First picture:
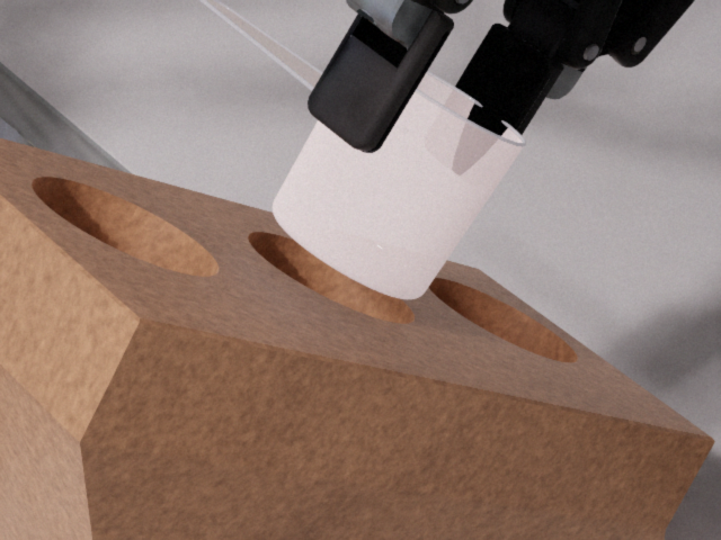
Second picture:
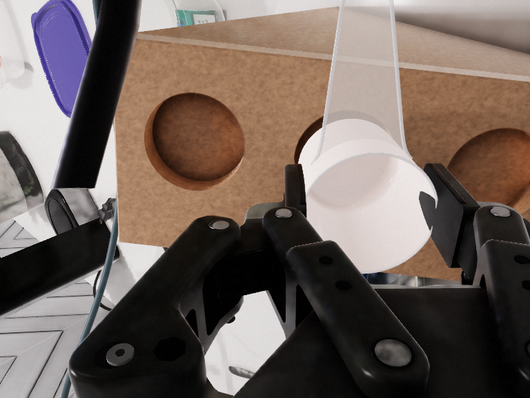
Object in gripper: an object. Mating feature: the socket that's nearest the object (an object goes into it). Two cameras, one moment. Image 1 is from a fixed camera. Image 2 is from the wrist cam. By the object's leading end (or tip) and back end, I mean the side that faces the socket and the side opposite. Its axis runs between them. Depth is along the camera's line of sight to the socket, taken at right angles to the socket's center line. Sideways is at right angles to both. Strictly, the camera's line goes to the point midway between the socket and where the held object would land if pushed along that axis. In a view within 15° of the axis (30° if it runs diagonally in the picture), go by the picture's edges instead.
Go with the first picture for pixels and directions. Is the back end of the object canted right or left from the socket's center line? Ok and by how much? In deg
right, 4 deg

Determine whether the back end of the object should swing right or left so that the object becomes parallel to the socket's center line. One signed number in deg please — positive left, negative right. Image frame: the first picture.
4
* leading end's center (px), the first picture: (343, 256)
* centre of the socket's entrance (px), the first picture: (331, 277)
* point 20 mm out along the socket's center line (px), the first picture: (367, 207)
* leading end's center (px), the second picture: (347, 165)
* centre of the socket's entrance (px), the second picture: (344, 160)
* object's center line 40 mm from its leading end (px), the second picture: (364, 206)
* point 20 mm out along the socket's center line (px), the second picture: (350, 176)
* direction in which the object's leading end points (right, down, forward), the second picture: [0.01, -0.45, 0.89]
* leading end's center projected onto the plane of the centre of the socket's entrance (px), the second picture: (345, 160)
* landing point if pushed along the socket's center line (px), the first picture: (332, 277)

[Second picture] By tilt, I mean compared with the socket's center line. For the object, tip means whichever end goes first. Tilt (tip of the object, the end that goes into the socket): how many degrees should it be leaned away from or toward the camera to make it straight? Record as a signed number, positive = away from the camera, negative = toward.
4°

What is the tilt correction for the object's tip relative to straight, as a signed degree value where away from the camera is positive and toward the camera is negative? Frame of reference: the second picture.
+4°
